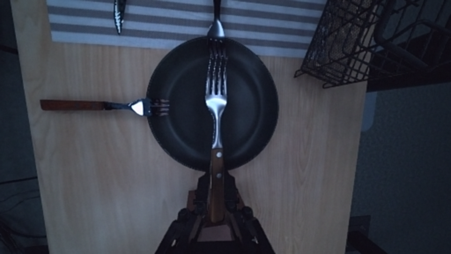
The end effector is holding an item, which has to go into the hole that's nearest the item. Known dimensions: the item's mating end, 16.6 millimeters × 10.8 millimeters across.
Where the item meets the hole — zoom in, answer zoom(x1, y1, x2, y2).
zoom(150, 150, 250, 250)
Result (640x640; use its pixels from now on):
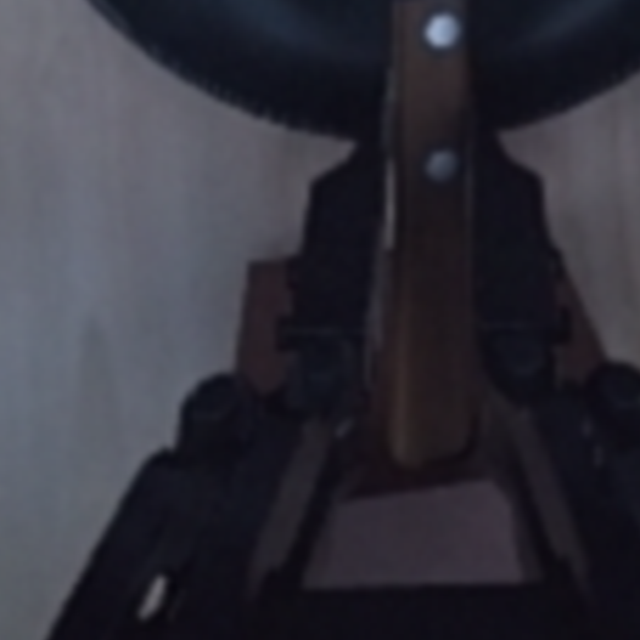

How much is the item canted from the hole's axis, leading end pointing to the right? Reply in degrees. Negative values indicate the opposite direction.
0.0
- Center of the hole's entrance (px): (435, 436)

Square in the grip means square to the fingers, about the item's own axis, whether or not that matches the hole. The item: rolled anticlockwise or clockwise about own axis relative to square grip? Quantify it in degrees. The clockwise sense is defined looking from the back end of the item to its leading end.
Anticlockwise, 13.8 deg

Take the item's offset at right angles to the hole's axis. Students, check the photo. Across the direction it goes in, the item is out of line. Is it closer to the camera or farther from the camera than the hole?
Closer
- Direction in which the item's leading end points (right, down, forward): [-0.01, 0.99, 0.12]
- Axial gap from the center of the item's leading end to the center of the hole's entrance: 1.2 mm
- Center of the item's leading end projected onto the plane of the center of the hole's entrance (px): (427, 447)
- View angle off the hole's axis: 48.7 deg
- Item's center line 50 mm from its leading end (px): (428, 218)

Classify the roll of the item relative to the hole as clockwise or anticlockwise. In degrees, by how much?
Anticlockwise, 5.6 deg

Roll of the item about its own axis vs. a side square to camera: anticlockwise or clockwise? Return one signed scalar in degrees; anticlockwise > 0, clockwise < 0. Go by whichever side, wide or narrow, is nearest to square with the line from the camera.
+12.8
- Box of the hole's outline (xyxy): [389, 408, 481, 466]
